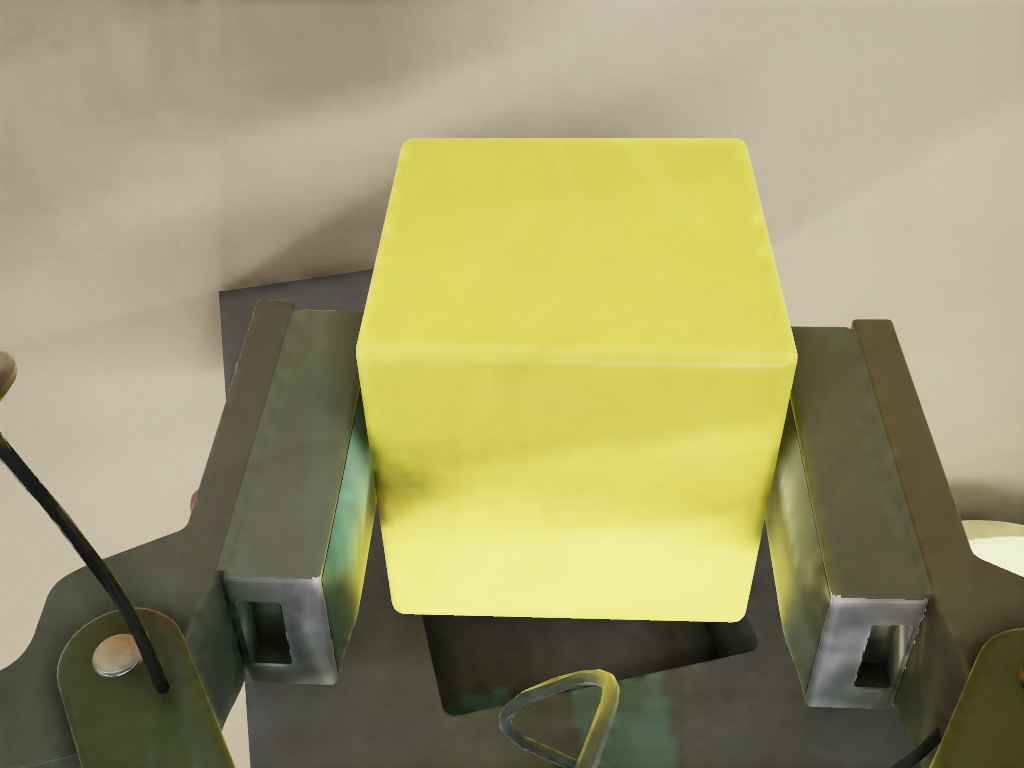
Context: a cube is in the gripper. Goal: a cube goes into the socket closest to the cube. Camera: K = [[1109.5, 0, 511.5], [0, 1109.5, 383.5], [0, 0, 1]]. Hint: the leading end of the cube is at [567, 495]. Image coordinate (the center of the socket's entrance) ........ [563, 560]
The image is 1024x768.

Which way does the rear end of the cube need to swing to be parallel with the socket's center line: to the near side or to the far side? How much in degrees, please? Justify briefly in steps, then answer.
If it were straight, the cube would be seen about 44° from end-on
It's seen about 43° from end-on
Its rear end leans 44 - 43 = 1° to the near side, so its leading end points to the far side
Final answer: far side, 1°
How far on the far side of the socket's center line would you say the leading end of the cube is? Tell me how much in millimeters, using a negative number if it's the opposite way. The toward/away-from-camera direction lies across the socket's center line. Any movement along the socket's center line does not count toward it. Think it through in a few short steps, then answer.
Leading end at [567, 495], socket at [563, 560]
Gap along the axis ≈ 27.3 mm
Pushed straight in, it lands at [565, 606]
Its miss has a component of 45.3 px to the near side
Scale that way ≈ 4.48 px/mm
Offset = 45.3 / 4.48 = 10.1 mm
Final answer: -10.1
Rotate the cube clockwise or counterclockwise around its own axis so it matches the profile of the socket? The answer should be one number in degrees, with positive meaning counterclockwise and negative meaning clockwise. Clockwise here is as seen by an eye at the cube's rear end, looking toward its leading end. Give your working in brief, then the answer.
Across its leading end, its midline runs from [410, 492] to [726, 497]
Matched to the socket, that would run from [412, 525] to [716, 466]
So it's rolled about 16° clockwise
Final answer: 16
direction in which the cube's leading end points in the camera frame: [0.02, 0.75, 0.66]
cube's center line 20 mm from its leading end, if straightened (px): [569, 398]
